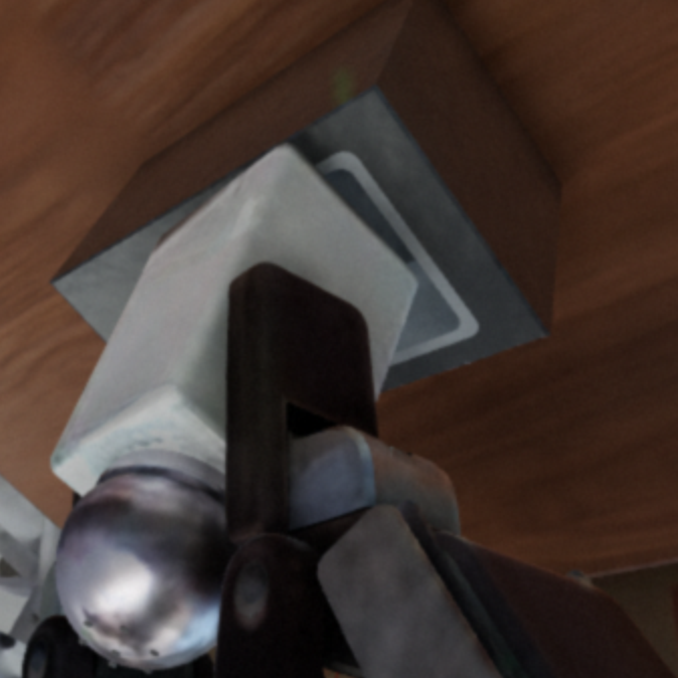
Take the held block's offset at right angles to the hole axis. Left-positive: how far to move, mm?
-8.1 mm
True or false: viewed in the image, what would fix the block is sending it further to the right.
True
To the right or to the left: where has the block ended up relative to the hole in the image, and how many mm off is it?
To the left, 8.1 mm
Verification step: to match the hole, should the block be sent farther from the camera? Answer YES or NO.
YES
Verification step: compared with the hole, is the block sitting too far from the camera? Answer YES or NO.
NO
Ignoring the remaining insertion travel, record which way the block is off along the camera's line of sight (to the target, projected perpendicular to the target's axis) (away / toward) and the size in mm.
Toward, 7.0 mm
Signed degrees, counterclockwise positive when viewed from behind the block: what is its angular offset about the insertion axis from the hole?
+5.8
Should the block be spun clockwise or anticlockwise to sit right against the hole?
clockwise
